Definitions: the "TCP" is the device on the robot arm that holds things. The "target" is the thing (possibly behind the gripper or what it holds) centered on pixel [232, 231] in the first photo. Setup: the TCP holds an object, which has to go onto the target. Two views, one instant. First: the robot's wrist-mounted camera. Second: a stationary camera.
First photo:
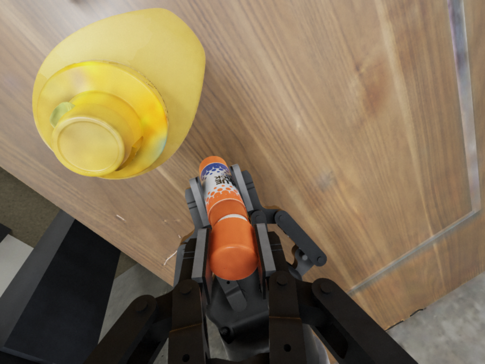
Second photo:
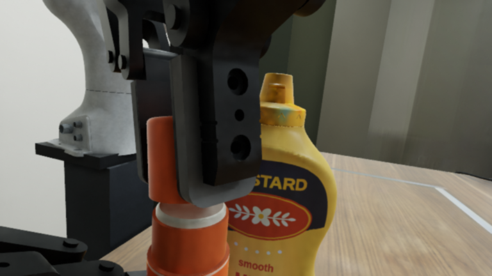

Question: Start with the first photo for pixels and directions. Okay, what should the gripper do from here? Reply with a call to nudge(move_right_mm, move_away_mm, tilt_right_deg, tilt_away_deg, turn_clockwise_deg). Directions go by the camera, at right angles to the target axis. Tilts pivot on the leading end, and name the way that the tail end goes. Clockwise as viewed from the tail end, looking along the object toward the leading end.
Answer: nudge(0.7, 0.6, 10, 2, 0)
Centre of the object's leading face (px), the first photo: (232, 234)
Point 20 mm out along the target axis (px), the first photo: (239, 252)
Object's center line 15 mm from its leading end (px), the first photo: (233, 251)
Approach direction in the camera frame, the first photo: [-0.24, -0.46, 0.85]
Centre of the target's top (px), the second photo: (192, 203)
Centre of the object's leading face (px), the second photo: (193, 191)
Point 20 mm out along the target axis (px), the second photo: (195, 145)
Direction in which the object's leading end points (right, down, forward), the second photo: [0.02, 1.00, 0.03]
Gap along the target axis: 4 mm
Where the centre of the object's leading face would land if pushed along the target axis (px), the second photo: (192, 202)
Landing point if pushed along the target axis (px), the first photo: (231, 230)
